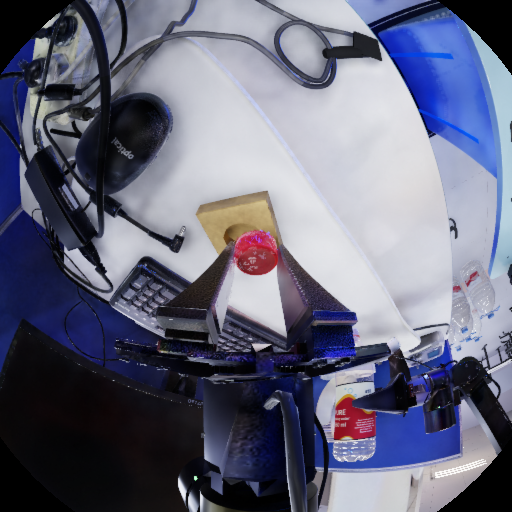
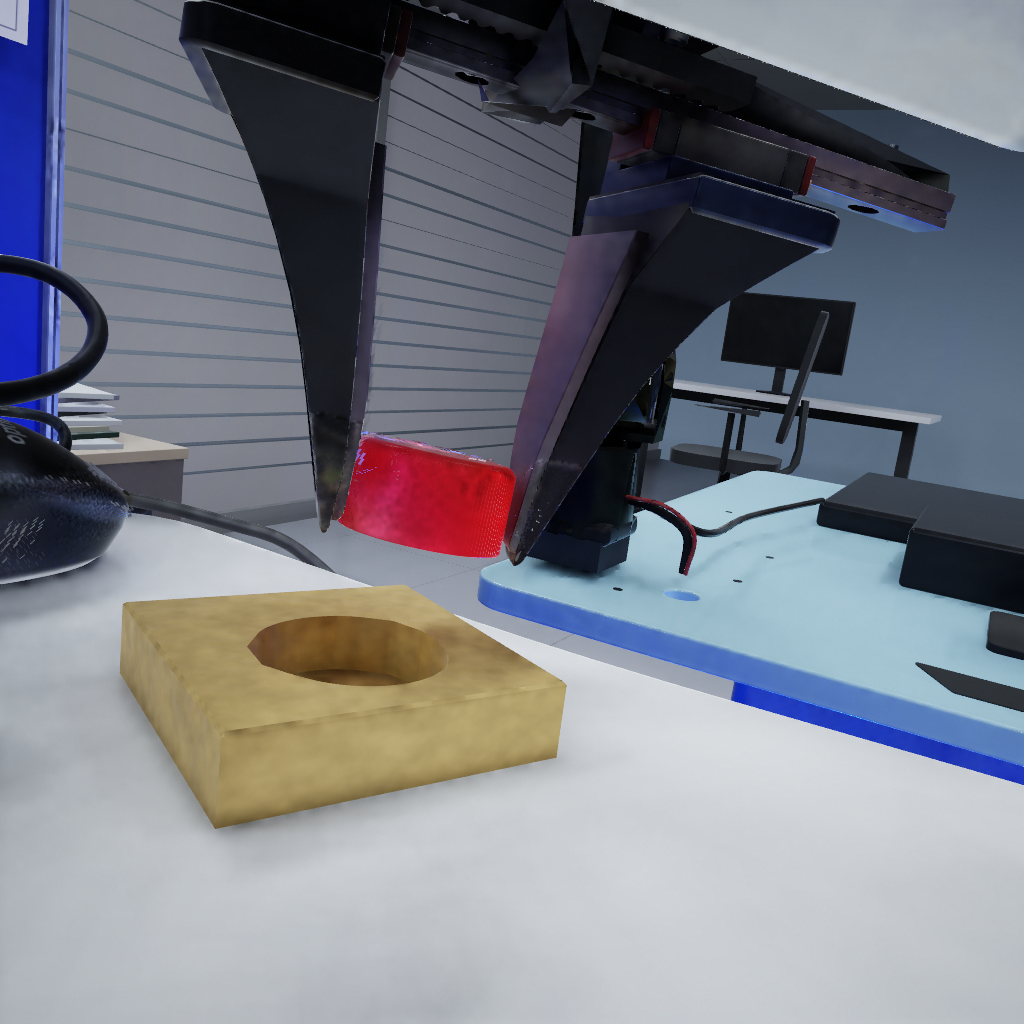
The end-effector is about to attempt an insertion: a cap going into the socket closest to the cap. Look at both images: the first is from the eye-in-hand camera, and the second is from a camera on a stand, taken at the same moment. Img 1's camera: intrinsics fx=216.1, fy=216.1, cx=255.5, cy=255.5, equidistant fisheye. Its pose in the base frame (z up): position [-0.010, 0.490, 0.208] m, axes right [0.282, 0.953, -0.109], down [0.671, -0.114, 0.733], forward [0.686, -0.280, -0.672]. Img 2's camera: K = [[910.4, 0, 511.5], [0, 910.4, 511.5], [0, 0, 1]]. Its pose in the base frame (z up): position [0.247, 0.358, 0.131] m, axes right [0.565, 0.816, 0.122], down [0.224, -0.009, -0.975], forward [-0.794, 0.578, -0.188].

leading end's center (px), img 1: (255, 244)

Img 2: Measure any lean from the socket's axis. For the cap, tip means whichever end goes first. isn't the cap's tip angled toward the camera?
yes

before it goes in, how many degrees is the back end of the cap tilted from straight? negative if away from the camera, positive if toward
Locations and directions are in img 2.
-5°
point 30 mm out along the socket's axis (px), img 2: (366, 484)
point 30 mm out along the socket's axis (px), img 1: (237, 265)

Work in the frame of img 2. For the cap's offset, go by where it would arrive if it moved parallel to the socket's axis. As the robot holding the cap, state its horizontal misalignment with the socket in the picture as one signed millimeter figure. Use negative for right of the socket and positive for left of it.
-9.6 mm

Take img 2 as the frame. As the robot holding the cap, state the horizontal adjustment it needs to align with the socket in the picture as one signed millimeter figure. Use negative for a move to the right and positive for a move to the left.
+9.6 mm
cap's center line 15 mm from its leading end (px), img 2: (430, 465)
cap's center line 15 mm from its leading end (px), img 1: (255, 258)
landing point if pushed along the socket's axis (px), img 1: (257, 230)
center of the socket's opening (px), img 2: (351, 647)
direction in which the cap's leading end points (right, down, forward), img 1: [-0.02, -0.69, 0.72]
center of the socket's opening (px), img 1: (243, 239)
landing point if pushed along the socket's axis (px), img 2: (404, 627)
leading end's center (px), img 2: (413, 541)

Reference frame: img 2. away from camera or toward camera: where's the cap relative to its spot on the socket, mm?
away from camera, 13.6 mm

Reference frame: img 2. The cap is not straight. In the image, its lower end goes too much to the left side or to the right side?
left

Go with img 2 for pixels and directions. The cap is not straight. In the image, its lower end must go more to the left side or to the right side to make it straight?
right

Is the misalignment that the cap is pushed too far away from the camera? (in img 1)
No
